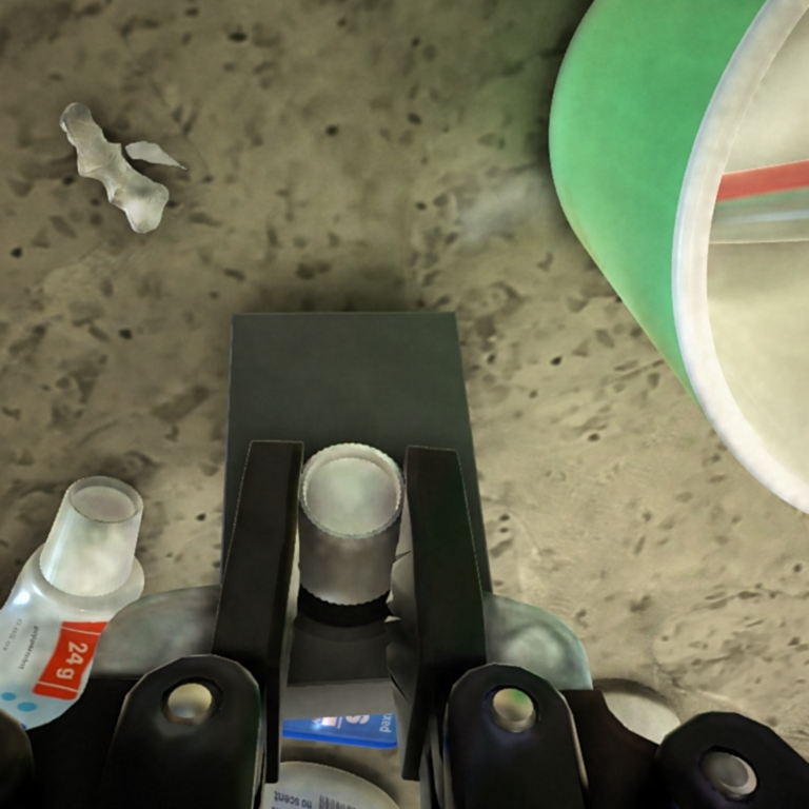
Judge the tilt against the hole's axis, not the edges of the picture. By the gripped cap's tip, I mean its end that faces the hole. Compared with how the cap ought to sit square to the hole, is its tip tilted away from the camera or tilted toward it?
Toward it
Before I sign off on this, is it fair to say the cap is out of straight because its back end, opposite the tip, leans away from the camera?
Yes
